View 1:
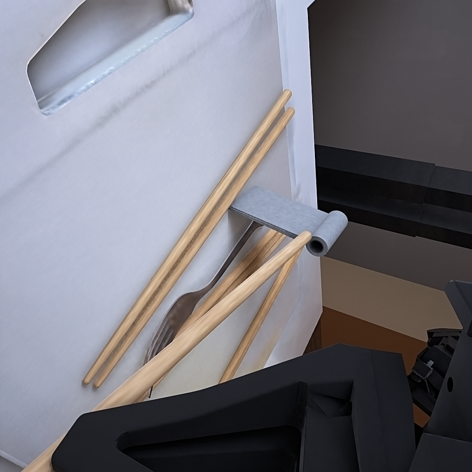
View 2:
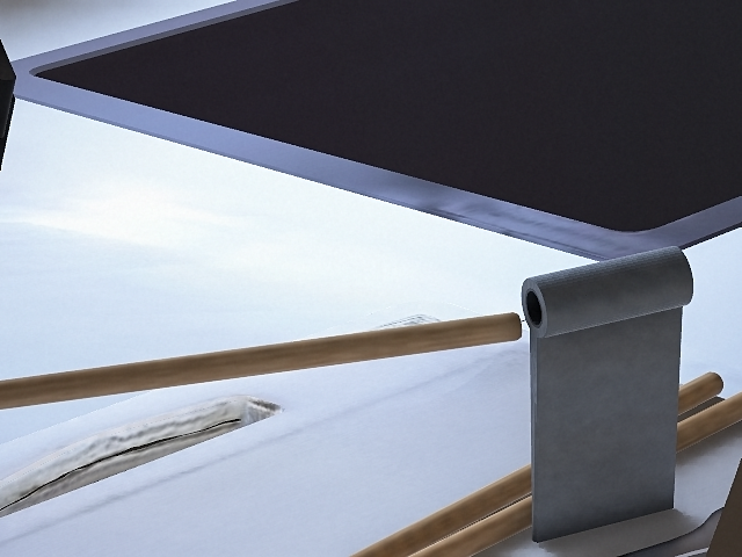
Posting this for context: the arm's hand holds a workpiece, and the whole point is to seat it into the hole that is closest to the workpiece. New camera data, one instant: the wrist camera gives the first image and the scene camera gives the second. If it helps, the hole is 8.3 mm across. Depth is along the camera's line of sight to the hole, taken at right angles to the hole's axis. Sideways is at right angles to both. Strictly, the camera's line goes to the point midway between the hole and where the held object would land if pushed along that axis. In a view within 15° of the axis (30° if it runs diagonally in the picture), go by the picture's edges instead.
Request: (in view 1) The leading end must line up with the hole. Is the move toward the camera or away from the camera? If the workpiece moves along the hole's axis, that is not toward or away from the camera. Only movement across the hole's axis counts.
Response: away

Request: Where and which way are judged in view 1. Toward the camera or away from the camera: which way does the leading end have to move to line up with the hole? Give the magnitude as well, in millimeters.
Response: away, 3.0 mm

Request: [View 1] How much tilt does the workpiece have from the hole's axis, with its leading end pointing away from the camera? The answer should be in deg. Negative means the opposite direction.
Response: 9

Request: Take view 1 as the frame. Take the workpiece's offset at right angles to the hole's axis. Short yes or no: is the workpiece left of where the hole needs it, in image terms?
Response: Yes

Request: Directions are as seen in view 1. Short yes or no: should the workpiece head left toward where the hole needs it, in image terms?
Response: No
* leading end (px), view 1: (307, 235)
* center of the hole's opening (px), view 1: (316, 246)
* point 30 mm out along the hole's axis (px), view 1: (297, 271)
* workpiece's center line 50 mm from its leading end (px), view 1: (273, 264)
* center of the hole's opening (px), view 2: (534, 308)
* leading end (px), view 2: (519, 325)
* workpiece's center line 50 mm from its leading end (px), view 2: (317, 352)
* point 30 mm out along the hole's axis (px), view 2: (418, 333)
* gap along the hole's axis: 1.2 mm
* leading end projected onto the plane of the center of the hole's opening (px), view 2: (523, 324)
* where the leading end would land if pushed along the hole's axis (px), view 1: (307, 234)

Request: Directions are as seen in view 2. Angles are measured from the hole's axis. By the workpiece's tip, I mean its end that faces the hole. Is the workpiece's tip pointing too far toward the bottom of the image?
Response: Yes

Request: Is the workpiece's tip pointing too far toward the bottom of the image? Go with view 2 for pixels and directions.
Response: Yes
